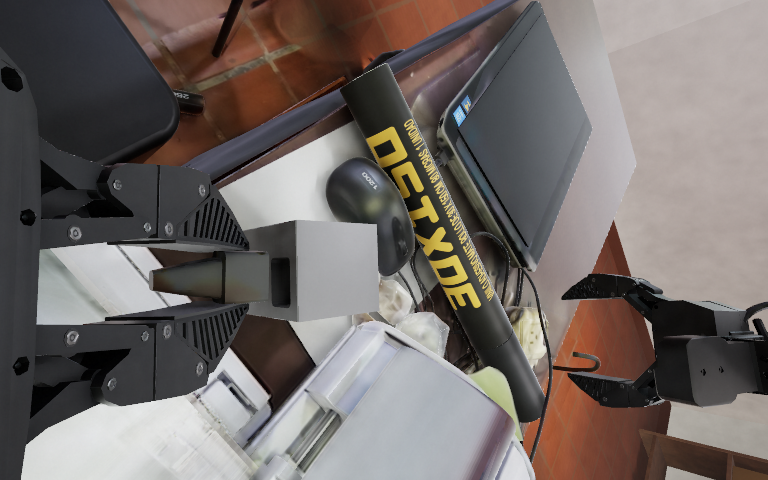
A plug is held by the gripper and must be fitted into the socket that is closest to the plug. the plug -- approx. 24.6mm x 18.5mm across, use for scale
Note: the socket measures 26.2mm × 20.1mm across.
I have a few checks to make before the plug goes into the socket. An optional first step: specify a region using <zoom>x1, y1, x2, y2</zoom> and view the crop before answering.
<zoom>80, 160, 300, 380</zoom>
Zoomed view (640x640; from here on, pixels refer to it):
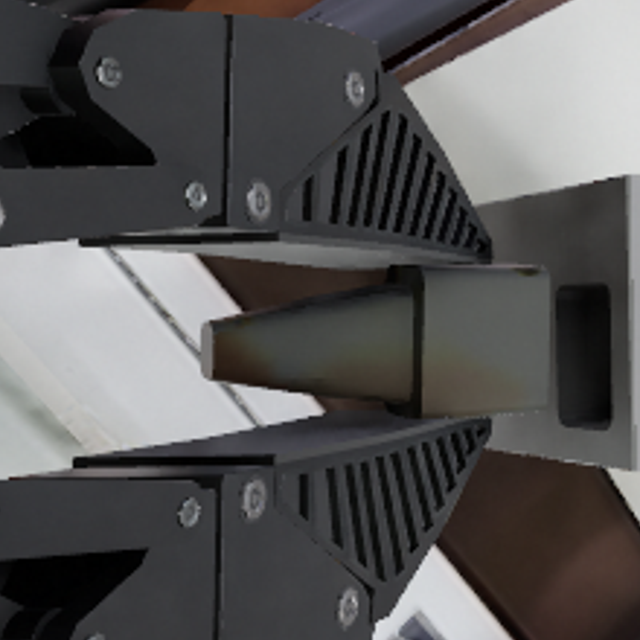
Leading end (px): (526, 336)
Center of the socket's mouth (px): (583, 355)
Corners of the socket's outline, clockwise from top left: (555, 285), (610, 281), (612, 432), (557, 426)
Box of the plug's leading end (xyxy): [503, 263, 551, 414]
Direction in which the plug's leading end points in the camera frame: [0.75, 0.01, 0.66]
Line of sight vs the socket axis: 62 degrees
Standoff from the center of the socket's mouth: 11 mm
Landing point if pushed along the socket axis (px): (583, 333)
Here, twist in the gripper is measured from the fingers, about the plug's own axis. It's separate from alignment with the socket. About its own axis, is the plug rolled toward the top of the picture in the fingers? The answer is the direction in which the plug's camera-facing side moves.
No
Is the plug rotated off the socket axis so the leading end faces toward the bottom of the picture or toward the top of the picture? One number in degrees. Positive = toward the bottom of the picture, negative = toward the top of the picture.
0
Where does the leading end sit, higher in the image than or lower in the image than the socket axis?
Higher
